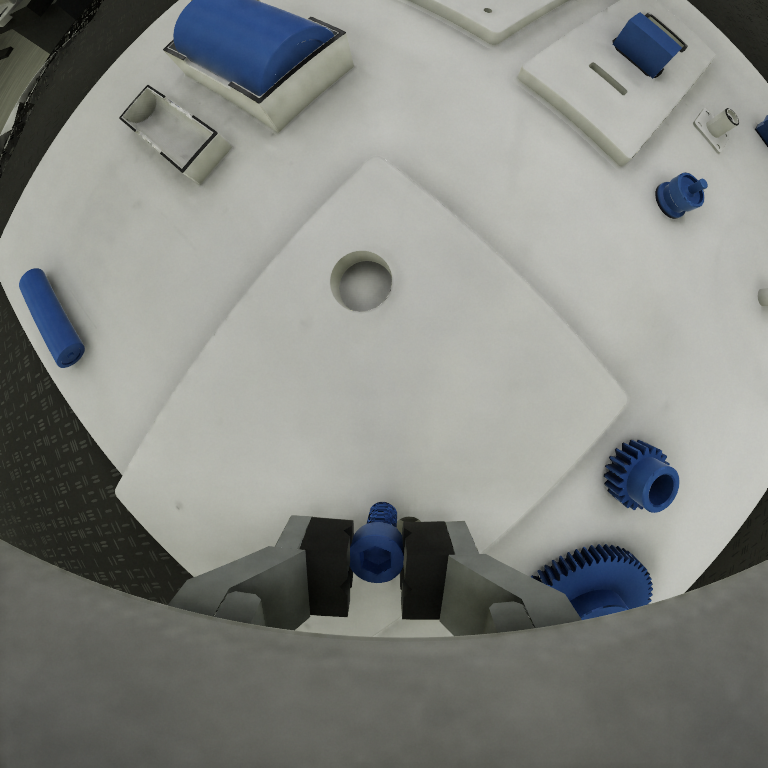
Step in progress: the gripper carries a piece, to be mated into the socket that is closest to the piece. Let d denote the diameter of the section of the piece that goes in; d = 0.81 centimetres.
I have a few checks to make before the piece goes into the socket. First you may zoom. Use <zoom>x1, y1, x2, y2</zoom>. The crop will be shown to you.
<zoom>330, 470, 460, 600</zoom>
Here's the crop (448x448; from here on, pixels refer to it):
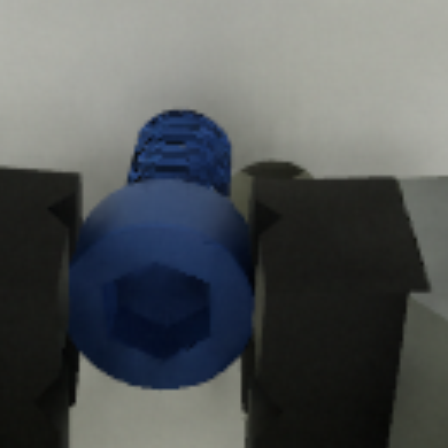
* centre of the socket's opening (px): [272, 207]
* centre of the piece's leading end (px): [183, 151]
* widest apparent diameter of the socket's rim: 104 px
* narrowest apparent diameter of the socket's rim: 89 px
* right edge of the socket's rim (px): [324, 211]
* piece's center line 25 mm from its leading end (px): [161, 290]
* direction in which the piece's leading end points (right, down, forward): [0.06, -0.04, 1.00]
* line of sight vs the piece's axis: 22°
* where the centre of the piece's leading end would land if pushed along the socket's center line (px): [185, 144]
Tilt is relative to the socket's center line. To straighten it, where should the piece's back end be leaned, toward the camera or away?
It should be leaned away from the camera.
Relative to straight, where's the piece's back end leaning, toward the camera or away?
It's leaning toward the camera.
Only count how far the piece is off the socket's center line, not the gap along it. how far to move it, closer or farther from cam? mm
farther, 5.5 mm
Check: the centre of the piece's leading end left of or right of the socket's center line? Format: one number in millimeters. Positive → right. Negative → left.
-7.9
